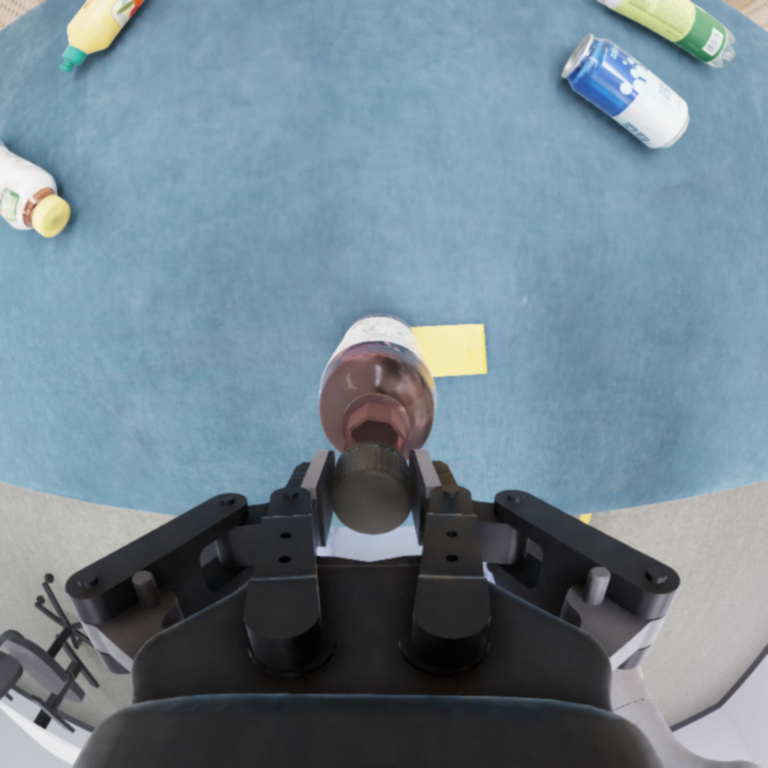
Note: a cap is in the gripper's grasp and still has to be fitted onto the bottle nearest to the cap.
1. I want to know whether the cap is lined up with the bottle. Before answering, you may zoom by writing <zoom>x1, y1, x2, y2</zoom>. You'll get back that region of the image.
<zoom>290, 390, 460, 560</zoom>
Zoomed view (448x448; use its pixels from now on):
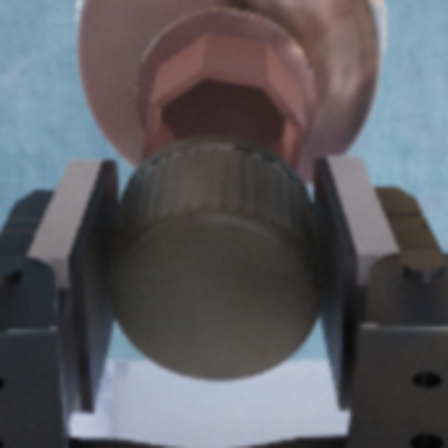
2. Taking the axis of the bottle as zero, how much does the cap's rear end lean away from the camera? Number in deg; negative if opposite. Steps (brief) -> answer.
Leading end at (216,224)
10 mm back along its center line: (216,262)
If it were straight, that would be at (215,258)
The difference has a component of 4.5 px further from the camera
At about 5.99 px/mm, that's 4.5 / 5.99 = 0.8 mm
Its rear end leans asin(0.8 / 10) = 5° that way, so its leading end points nearer to the camera
Answer: 5
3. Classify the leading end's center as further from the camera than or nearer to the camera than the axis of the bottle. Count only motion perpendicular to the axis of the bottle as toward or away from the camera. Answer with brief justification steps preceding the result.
Leading end at (216,224), bottle at (222,146)
Gap along the axis ≈ 4.8 mm
Pushed straight on, it lands at (217,208)
Its miss has a component of 63.0 px further from the camera
Scale that way ≈ 5.86 px/mm
Offset = 63.0 / 5.86 = 10.8 mm
Answer: Further
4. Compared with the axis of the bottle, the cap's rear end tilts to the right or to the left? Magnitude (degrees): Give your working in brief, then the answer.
Leading end at (216,224)
10 mm back along its center line: (216,262)
If it were straight, that would be at (215,258)
The difference has a component of 1.2 px to the right
At about 7.1 px/mm, that's 1.2 / 7.1 = 0.2 mm
Its rear end leans asin(0.2 / 10) = 1° that way, so its leading end points to the left
Answer: 1 degree right
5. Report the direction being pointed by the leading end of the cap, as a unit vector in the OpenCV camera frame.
[-0.02, -0.35, 0.94]
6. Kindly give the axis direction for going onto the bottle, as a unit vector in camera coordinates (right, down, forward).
[0.00, -0.27, 0.96]
